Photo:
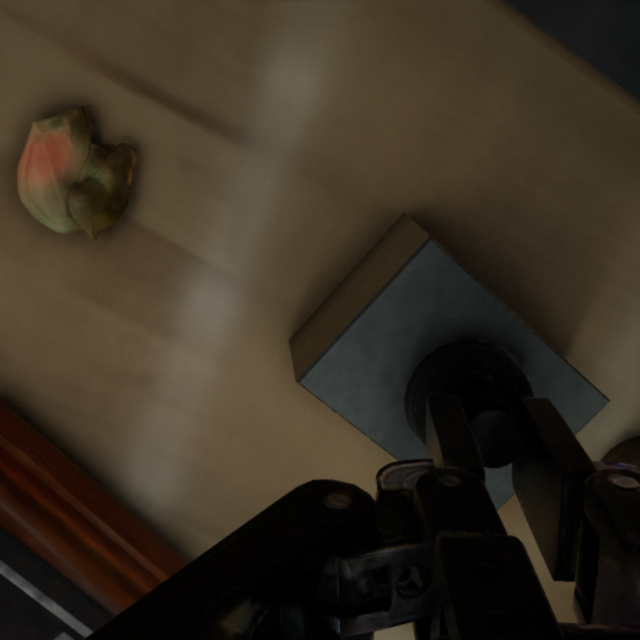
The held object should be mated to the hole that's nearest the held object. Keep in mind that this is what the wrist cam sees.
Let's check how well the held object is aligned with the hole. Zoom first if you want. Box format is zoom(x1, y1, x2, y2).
zoom(340, 290, 620, 570)
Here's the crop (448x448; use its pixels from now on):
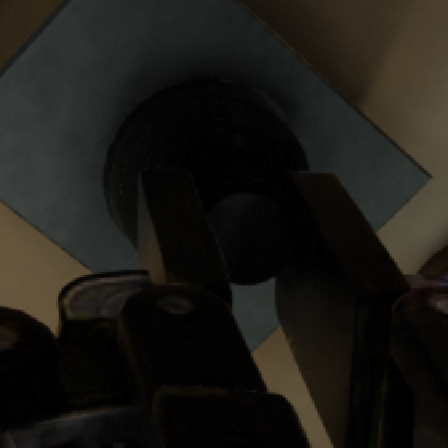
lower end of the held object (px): (203, 176)
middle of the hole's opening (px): (202, 173)
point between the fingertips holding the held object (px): (232, 238)
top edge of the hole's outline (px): (208, 78)
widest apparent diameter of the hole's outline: 204 px
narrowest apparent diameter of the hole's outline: 178 px
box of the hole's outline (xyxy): [102, 78, 300, 263]
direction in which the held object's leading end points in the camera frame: [0.03, -0.13, 0.99]
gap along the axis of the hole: 4 mm
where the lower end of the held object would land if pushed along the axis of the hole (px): (196, 166)
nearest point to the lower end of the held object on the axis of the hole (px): (209, 184)
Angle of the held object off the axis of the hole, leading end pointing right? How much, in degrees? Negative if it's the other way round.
7
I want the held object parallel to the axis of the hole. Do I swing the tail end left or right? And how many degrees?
right, 7°
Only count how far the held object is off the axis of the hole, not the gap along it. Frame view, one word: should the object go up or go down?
down
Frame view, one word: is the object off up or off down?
up
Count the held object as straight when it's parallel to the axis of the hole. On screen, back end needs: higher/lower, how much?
Lower, 12°
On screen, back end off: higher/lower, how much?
Higher, 12°
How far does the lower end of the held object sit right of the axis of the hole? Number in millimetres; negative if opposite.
-1
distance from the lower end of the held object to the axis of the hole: 2 mm
